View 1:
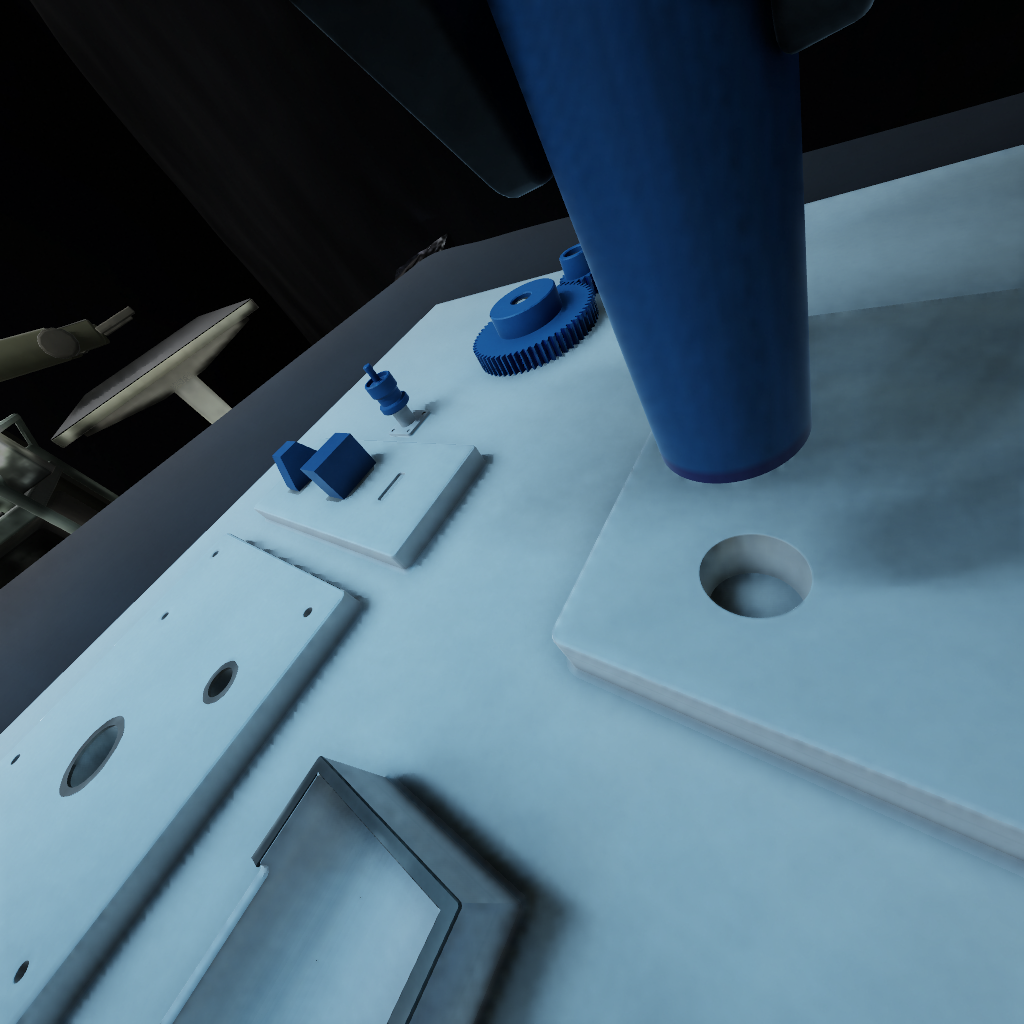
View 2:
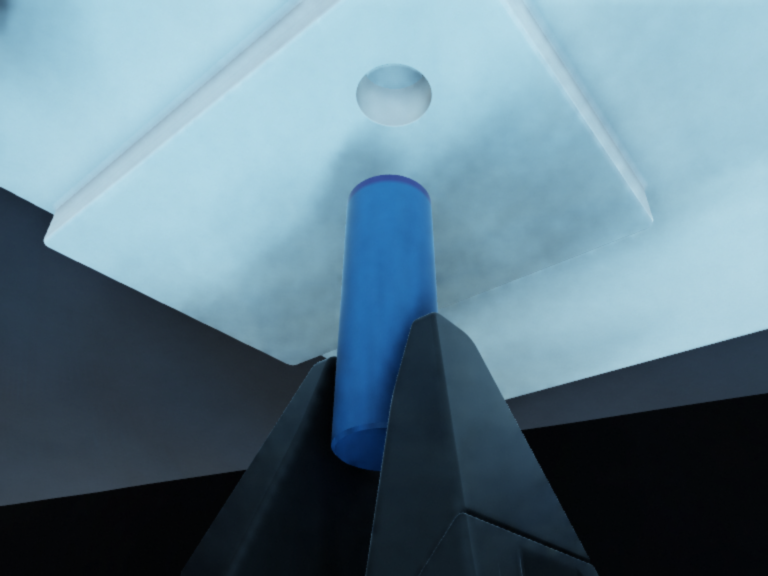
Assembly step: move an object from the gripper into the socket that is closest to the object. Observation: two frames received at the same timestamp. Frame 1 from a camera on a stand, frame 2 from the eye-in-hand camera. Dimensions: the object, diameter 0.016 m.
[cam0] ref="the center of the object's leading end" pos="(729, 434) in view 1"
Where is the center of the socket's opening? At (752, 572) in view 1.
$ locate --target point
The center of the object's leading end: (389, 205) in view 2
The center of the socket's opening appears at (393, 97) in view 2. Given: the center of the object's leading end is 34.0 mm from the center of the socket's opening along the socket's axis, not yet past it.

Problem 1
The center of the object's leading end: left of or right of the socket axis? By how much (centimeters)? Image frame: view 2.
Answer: 0.06 cm left

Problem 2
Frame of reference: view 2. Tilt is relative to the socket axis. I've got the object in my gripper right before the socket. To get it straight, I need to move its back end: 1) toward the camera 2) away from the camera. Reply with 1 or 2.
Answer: 2

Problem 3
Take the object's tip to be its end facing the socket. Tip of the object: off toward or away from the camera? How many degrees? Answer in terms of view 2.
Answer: Away, 5°

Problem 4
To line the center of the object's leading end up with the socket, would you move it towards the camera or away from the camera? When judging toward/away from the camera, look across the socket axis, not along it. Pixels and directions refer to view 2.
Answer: Away

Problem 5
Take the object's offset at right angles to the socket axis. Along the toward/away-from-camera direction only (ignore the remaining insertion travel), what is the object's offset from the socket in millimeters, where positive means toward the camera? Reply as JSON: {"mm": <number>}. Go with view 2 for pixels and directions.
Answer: {"mm": 2.0}

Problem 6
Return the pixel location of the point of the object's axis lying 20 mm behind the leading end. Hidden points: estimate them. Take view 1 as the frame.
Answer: (695, 275)

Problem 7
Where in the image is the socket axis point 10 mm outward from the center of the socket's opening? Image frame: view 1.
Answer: (749, 539)

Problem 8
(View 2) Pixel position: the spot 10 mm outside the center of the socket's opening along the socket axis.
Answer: (393, 127)

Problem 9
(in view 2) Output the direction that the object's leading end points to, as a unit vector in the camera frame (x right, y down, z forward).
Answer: [0.01, -0.78, 0.62]

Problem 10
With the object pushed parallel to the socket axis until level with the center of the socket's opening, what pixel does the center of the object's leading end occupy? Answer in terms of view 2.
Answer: (391, 89)

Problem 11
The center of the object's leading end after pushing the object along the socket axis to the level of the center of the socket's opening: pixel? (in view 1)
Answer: (744, 580)
